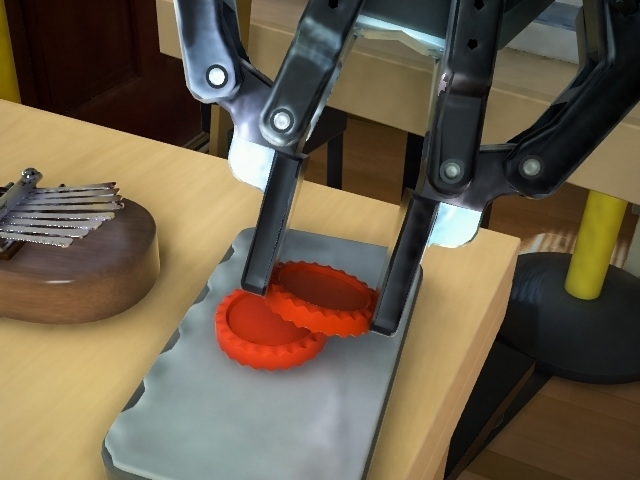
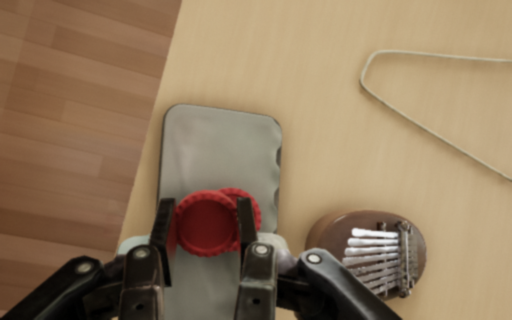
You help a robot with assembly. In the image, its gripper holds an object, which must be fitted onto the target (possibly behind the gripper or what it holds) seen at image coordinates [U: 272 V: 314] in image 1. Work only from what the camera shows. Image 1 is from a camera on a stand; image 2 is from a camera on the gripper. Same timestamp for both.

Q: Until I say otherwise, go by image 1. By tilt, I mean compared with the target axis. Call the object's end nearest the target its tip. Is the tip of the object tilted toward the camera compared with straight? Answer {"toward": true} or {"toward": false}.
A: {"toward": true}

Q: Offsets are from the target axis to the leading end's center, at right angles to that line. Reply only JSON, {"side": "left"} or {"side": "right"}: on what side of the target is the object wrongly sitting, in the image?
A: {"side": "right"}

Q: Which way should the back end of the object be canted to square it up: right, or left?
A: It should be canted left.

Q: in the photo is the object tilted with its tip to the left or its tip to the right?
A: left

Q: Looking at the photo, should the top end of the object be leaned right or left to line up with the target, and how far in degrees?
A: Left, 14°

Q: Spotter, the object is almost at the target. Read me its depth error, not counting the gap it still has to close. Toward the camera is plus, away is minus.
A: +3.3 mm

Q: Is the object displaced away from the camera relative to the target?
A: No

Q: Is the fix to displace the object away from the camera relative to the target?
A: Yes
